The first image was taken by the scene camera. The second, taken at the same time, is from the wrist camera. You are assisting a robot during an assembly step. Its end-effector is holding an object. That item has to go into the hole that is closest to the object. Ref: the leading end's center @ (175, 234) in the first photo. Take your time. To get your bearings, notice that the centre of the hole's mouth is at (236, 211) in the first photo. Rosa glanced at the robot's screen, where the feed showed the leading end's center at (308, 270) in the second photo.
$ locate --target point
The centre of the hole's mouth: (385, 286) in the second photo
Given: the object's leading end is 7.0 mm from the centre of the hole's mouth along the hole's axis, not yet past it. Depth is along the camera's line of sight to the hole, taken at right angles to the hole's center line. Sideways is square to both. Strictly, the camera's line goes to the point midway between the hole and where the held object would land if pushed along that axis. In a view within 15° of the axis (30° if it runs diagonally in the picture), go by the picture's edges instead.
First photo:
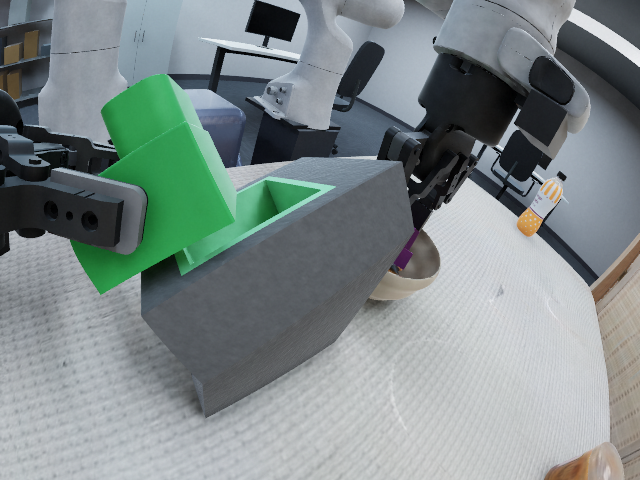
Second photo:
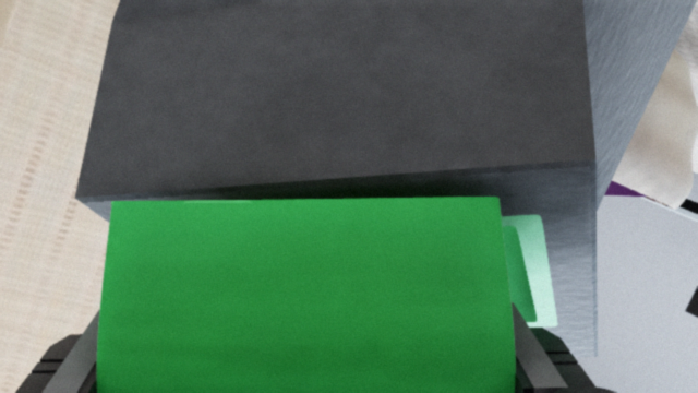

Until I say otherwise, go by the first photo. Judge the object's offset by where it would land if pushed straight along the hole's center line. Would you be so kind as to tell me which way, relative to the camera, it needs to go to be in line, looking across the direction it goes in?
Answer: Away from the camera
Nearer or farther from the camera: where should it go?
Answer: farther
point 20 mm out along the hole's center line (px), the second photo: (382, 373)
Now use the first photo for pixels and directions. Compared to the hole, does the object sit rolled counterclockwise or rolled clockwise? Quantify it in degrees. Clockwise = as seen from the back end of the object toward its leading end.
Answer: clockwise, 17°
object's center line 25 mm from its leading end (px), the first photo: (149, 185)
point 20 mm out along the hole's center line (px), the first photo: (220, 175)
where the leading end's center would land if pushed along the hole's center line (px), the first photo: (183, 247)
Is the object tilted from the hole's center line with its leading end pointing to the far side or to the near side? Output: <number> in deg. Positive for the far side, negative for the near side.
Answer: -5
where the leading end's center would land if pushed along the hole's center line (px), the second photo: (311, 237)
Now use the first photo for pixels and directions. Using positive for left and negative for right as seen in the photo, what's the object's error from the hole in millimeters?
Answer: +31.1 mm
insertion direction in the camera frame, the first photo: [0.29, 0.83, 0.47]
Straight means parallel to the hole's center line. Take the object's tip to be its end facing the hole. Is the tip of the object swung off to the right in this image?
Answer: Yes.
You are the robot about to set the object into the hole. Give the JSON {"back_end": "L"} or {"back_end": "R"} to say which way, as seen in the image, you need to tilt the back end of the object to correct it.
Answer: {"back_end": "R"}
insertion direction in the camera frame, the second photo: [0.05, -0.91, 0.41]
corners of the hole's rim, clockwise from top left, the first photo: (174, 228), (265, 179), (322, 189), (190, 265)
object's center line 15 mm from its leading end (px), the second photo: (309, 345)
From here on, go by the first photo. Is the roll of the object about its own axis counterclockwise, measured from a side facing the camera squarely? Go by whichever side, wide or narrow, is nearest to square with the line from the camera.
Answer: no
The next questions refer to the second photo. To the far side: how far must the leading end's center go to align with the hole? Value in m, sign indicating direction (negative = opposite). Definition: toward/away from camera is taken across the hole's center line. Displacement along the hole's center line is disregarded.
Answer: 0.0284
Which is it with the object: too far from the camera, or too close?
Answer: Too close to the camera, 28.4 mm.
